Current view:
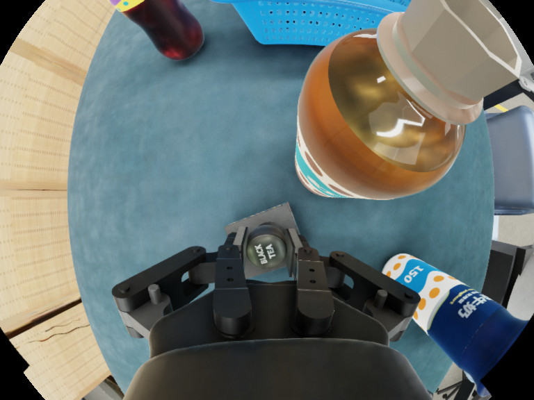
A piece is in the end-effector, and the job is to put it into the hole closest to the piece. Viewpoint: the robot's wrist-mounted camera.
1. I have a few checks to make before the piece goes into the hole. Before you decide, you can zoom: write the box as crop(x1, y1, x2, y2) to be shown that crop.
crop(230, 190, 330, 290)
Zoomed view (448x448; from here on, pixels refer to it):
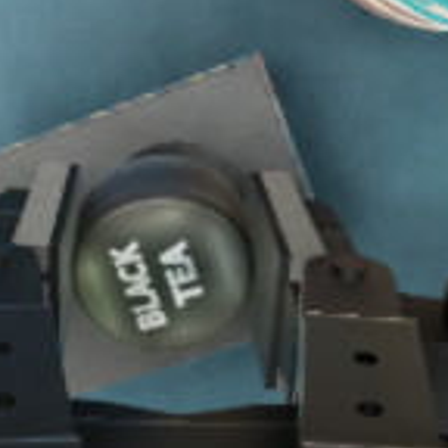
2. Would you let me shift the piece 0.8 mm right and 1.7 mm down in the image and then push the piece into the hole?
Not yet. Tilt the piece's back end 7° left and 12° up in the image, pivoting on its leading end. Then make that move, and push it straight in.
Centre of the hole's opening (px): (178, 221)
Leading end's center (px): (162, 235)
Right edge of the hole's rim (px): (259, 223)
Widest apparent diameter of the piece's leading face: 173 px
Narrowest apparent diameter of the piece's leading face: 155 px
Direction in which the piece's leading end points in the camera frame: [-0.01, -0.23, 0.97]
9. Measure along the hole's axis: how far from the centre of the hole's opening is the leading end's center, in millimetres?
Can't tell exactly when looking along the axis: about 7 to 26 mm. A side view would help.
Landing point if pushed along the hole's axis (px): (174, 213)
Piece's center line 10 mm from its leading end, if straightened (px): (154, 249)
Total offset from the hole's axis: 1.8 mm
